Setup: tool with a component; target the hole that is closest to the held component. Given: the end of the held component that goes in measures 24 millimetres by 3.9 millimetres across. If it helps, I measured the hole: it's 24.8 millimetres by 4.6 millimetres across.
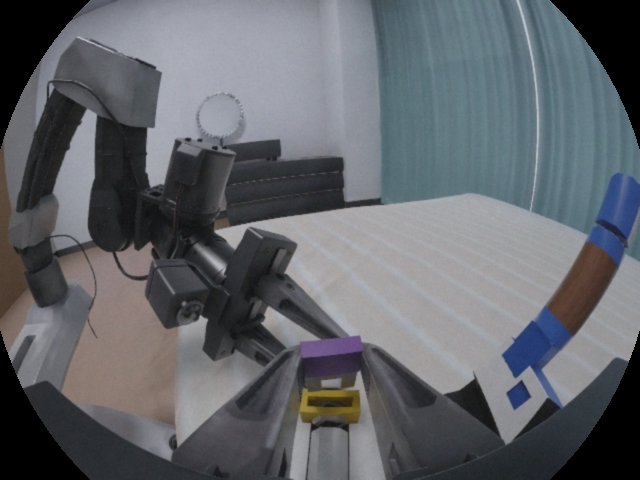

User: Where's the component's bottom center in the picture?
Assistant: (330, 388)
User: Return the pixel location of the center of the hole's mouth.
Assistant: (330, 401)
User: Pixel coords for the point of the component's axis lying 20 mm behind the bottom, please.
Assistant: (331, 372)
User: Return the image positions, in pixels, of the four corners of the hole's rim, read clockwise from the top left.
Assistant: (307, 396), (353, 396), (353, 406), (306, 405)
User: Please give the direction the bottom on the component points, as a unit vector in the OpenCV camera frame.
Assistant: [0.03, 0.87, 0.50]
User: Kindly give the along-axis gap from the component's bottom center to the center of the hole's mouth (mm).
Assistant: 7.9
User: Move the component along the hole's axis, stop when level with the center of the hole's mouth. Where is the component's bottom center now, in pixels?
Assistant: (330, 395)
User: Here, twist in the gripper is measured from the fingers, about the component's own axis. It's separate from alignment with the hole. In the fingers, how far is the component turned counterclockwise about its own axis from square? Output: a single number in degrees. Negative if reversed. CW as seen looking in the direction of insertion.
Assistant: +6
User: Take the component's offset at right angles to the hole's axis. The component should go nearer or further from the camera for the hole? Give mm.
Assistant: Nearer, 4.3 mm.
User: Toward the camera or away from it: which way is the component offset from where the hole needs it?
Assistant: Away
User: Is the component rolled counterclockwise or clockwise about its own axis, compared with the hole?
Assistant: Counterclockwise
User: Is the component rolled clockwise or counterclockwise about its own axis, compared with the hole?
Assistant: Counterclockwise
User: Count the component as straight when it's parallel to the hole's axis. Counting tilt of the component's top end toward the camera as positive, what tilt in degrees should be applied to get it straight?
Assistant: -7°
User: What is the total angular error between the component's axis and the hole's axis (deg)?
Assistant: 7
